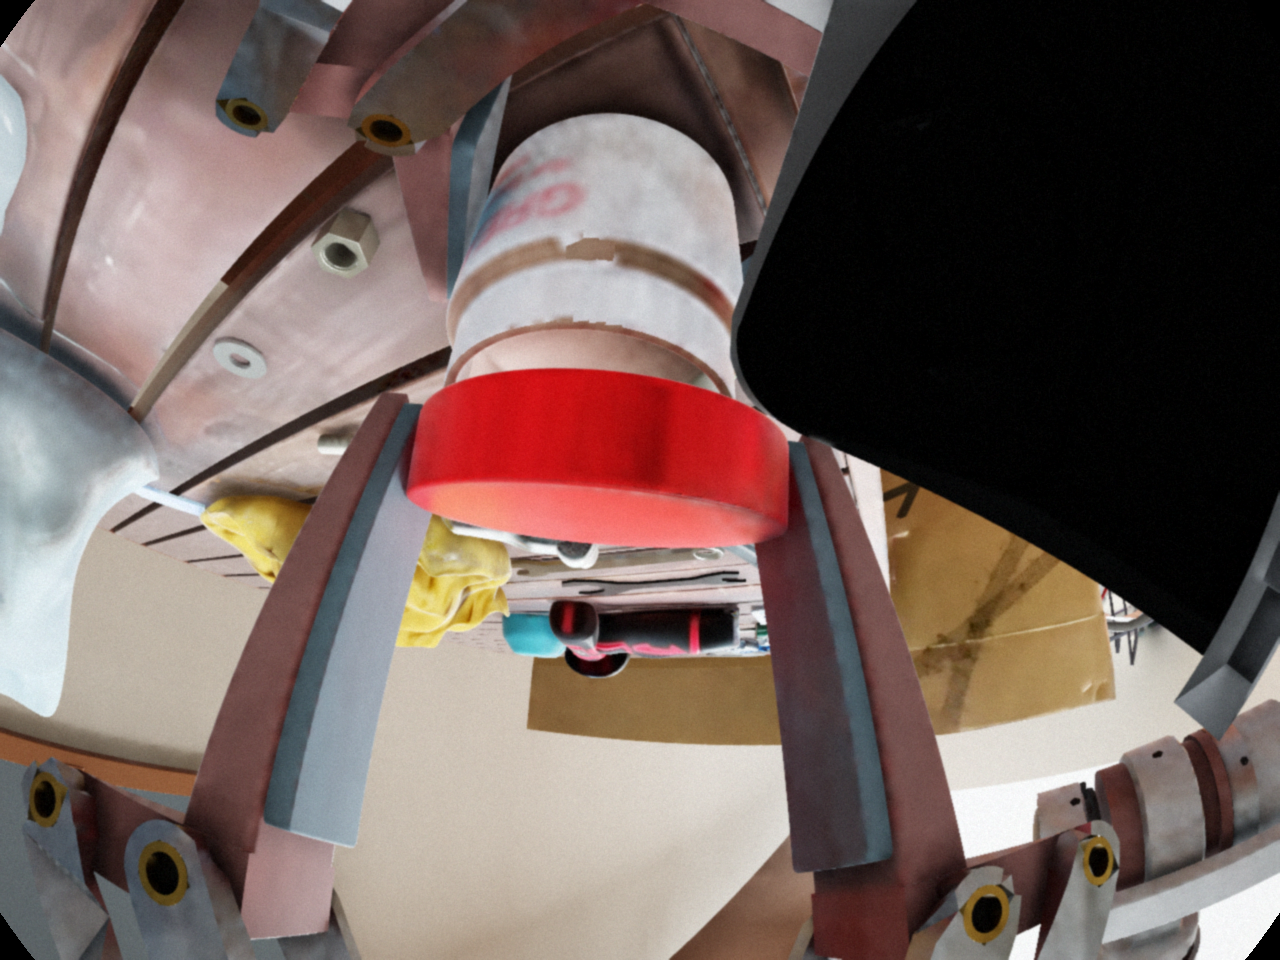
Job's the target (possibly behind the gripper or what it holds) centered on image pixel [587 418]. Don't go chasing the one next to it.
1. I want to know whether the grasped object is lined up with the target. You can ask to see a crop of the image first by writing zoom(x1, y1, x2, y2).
zoom(280, 30, 860, 610)
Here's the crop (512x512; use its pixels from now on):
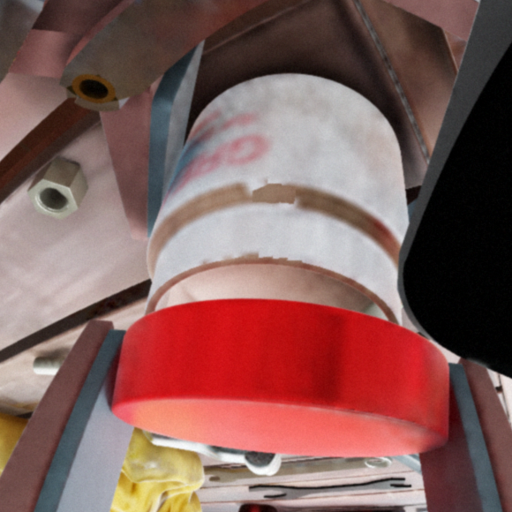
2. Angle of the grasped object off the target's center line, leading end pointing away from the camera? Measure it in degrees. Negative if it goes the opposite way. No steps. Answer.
-11
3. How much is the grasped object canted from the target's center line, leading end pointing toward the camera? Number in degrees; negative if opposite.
11
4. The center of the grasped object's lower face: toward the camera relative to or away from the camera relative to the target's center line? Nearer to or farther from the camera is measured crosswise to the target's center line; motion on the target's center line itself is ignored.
toward
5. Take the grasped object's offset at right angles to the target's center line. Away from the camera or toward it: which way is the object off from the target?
toward
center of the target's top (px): (271, 343)
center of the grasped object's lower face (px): (285, 365)
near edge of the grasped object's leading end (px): (295, 299)
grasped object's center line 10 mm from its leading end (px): (279, 422)
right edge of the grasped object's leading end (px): (438, 382)
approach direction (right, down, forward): [0.04, -0.91, 0.41]
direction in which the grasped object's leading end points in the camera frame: [0.07, -0.97, 0.23]
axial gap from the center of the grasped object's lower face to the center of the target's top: 8.6 mm
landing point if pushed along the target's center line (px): (288, 324)
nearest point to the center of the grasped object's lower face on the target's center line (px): (267, 382)
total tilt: 11°
